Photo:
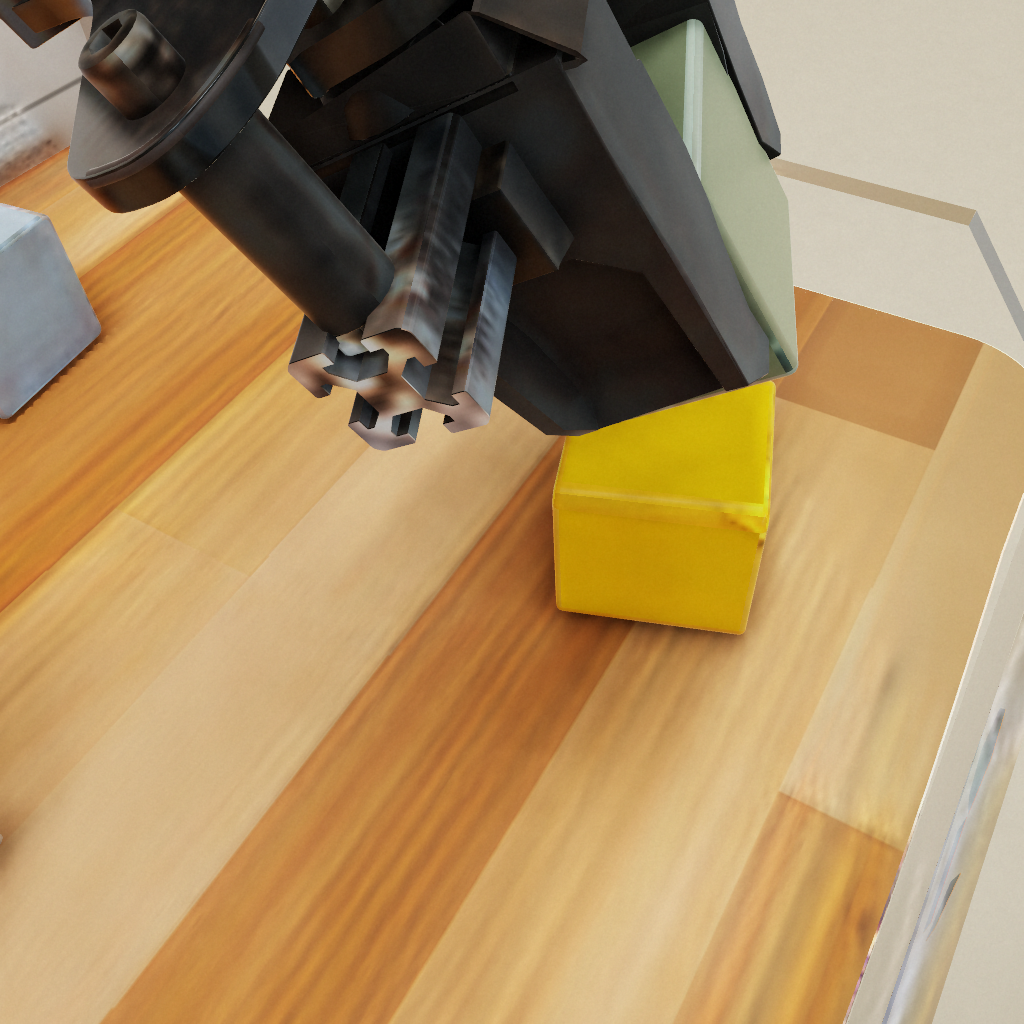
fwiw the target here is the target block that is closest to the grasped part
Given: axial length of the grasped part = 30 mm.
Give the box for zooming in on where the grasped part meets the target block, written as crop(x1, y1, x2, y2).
crop(410, 90, 960, 640)
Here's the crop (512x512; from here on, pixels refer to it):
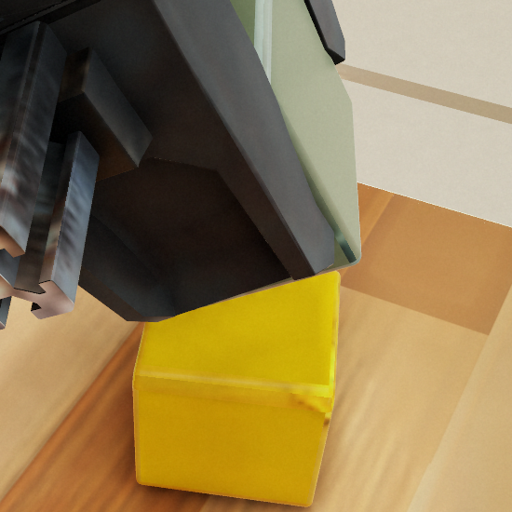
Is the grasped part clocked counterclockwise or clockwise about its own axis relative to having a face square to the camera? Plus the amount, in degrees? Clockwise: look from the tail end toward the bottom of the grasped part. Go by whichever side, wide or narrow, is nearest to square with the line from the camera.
clockwise, 24°
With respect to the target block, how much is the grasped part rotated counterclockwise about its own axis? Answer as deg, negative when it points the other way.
+3
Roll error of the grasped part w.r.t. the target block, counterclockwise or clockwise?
counterclockwise
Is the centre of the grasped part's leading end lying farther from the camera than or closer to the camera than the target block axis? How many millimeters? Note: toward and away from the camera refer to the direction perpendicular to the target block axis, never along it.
farther, 0.3 mm
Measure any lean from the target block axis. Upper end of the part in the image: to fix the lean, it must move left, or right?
right
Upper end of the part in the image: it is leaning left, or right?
left
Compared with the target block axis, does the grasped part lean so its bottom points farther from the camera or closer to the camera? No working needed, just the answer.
farther
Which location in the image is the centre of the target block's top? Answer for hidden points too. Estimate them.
(241, 318)
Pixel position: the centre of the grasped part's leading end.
(255, 215)
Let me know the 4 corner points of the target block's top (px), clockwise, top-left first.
(160, 249), (342, 266), (336, 399), (130, 375)
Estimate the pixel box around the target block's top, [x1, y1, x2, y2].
[130, 249, 342, 399]
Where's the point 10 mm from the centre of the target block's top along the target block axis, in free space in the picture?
(246, 269)
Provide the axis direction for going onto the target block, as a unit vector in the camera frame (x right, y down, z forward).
[0.05, 0.65, 0.76]
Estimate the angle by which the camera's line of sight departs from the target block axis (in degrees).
45°
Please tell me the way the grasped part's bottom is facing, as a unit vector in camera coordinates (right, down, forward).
[0.53, 0.51, 0.68]
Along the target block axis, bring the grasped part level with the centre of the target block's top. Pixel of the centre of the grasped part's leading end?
(245, 317)
